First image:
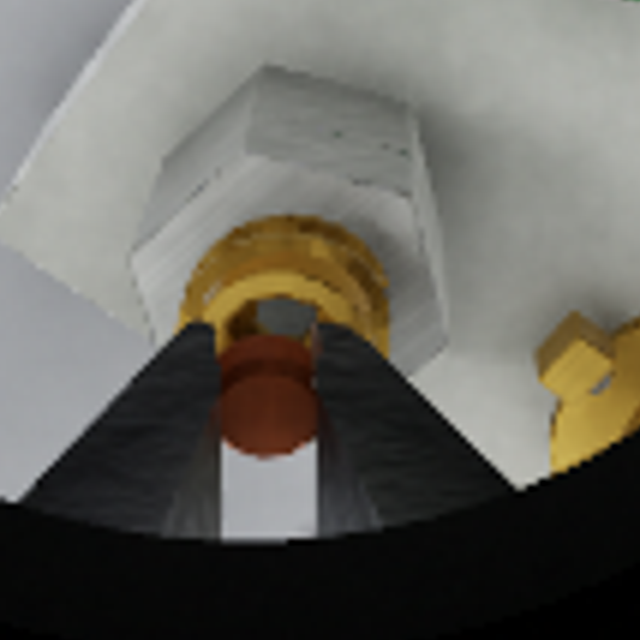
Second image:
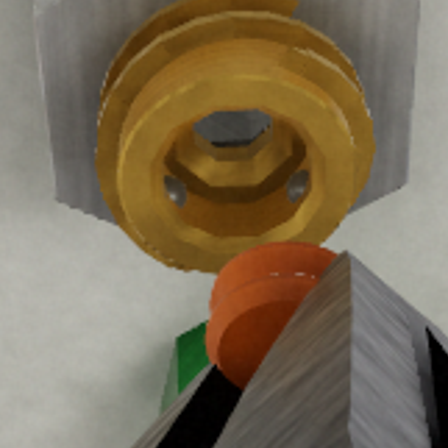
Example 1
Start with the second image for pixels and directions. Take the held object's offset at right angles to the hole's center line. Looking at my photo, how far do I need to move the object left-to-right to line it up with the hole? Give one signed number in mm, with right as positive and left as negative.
-3 mm

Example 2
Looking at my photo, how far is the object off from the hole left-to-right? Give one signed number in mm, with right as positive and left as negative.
+3 mm

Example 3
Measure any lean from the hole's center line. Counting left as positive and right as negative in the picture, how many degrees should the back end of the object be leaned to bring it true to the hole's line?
-7°

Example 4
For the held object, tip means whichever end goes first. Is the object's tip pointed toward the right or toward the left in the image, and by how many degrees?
Toward the right, 7°

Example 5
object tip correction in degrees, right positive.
-7

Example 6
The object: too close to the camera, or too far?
Too far
